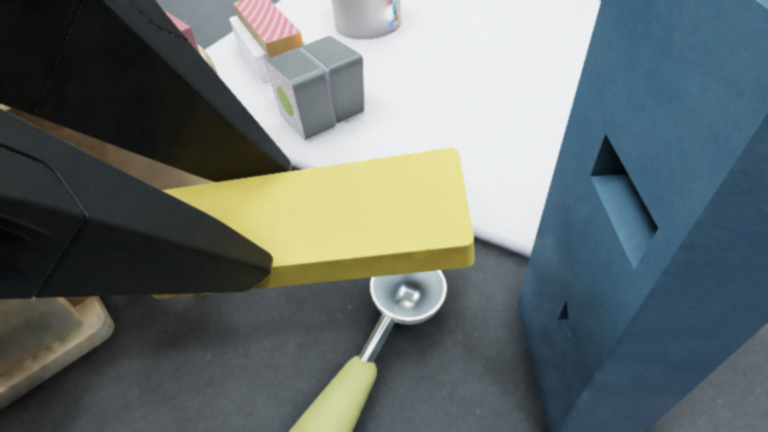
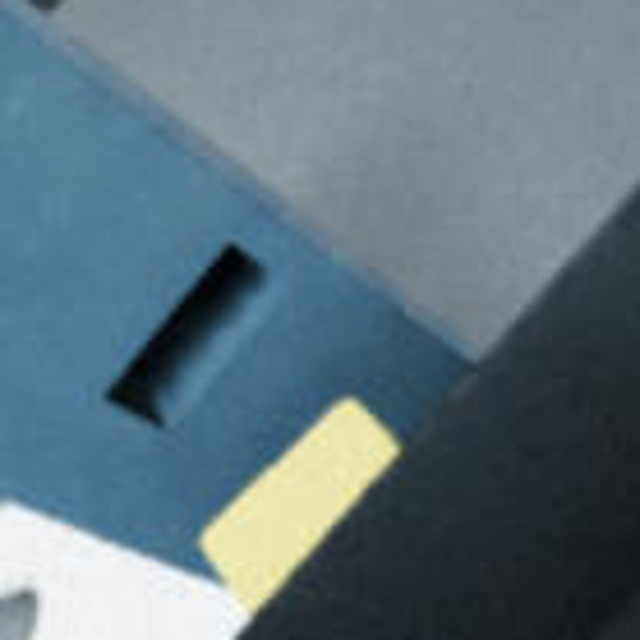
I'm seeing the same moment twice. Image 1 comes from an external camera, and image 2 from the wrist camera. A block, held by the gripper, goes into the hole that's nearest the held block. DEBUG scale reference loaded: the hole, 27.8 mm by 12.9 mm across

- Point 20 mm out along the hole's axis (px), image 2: (254, 423)
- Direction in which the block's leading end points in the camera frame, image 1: [0.98, -0.13, -0.15]
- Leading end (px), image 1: (467, 204)

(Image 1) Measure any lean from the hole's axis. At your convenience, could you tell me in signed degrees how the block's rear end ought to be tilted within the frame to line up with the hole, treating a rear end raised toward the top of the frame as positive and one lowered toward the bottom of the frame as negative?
+4°

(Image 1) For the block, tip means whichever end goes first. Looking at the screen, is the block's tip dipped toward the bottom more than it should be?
No
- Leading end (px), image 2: (291, 480)
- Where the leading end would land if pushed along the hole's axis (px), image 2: (194, 341)
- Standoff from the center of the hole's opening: 32 mm
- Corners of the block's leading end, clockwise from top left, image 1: (459, 146), (475, 244), (476, 266), (461, 173)
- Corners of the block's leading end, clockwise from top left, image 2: (195, 535), (349, 392), (384, 427), (238, 562)

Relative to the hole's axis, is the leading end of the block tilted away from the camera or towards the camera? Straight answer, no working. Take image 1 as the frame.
Towards

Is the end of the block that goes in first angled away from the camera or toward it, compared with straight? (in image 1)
toward
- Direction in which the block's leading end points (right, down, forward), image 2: [-0.60, -0.58, 0.55]
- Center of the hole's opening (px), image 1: (619, 198)

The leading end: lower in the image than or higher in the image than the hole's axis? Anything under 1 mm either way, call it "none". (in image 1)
none

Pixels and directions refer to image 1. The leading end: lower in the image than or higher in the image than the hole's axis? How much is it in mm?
0 mm
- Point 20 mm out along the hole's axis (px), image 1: (523, 203)

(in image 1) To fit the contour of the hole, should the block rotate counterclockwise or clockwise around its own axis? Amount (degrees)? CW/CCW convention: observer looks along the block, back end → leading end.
Counterclockwise, 10°
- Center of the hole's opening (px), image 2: (197, 340)
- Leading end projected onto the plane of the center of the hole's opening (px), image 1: (619, 196)
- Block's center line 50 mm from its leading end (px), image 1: (249, 232)
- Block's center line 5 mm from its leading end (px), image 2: (313, 508)

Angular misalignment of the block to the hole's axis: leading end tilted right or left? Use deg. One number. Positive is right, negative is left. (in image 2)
-1
